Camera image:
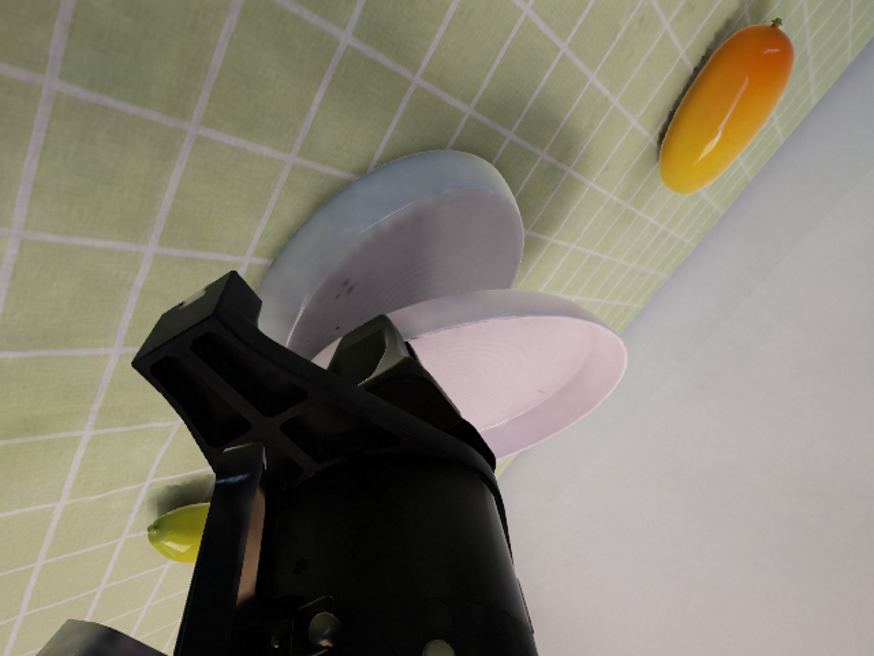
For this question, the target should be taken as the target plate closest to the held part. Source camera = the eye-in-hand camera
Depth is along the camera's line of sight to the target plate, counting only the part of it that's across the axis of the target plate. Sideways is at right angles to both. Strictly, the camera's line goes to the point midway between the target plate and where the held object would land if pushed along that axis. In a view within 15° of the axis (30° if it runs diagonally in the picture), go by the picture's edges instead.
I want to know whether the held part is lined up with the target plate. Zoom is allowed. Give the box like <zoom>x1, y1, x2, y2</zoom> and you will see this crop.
<zoom>100, 30, 620, 550</zoom>
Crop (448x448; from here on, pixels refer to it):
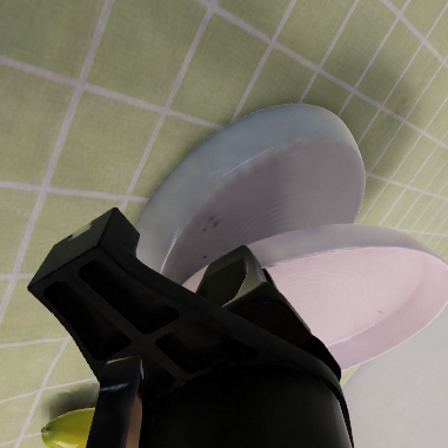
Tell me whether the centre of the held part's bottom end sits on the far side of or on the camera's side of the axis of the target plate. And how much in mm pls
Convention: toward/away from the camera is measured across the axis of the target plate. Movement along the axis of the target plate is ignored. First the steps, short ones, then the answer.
Leading end at (298, 304), target plate at (273, 251)
Gap along the axis ≈ 36.4 mm
Pushed straight on, it lands at (264, 267)
Its miss has a component of 5.3 px away from the camera
Scale that way ≈ 0.74 px/mm
Offset = 5.3 / 0.74 = 7.2 mm
=> Far side, 7.2 mm
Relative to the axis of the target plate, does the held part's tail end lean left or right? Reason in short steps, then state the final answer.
Leading end at (298, 304)
10 mm back along its center line: (302, 318)
If it were straight, that would be at (308, 315)
The difference has a component of 6.5 px left
At about 1.61 px/mm, that's 6.5 / 1.61 = 4.0 mm
Its tail end leans asin(4.0 / 10) = 24° that way, so its leading end points right
=> Left
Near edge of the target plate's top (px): (218, 188)
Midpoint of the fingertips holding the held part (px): (234, 267)
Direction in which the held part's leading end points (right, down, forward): [-0.24, -0.82, 0.52]
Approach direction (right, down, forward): [-0.62, -0.63, 0.47]
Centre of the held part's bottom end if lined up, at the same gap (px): (308, 288)
